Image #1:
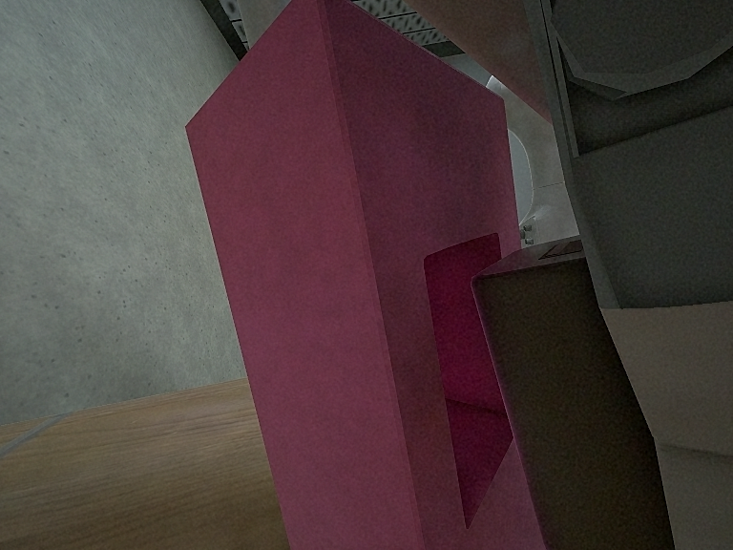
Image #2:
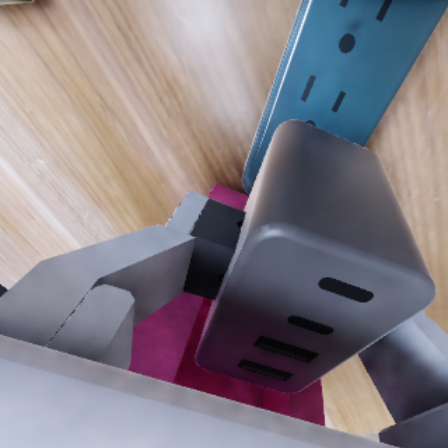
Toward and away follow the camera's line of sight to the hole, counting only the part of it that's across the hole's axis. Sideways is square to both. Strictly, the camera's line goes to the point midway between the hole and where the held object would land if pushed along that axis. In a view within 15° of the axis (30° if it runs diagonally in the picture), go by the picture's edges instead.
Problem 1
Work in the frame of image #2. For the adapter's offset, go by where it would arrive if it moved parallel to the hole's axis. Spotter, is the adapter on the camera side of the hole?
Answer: No
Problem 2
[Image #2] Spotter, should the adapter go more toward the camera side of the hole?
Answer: Yes
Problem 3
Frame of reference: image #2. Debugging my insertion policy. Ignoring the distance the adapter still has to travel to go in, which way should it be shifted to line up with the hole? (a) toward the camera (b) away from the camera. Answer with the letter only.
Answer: a
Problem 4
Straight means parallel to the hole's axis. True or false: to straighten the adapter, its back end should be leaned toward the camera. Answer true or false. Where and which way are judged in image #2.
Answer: false
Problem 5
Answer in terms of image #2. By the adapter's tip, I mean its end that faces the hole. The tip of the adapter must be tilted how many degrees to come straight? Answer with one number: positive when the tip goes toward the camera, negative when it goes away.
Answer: +8°
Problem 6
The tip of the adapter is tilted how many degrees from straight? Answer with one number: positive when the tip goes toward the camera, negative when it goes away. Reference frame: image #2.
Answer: -8°
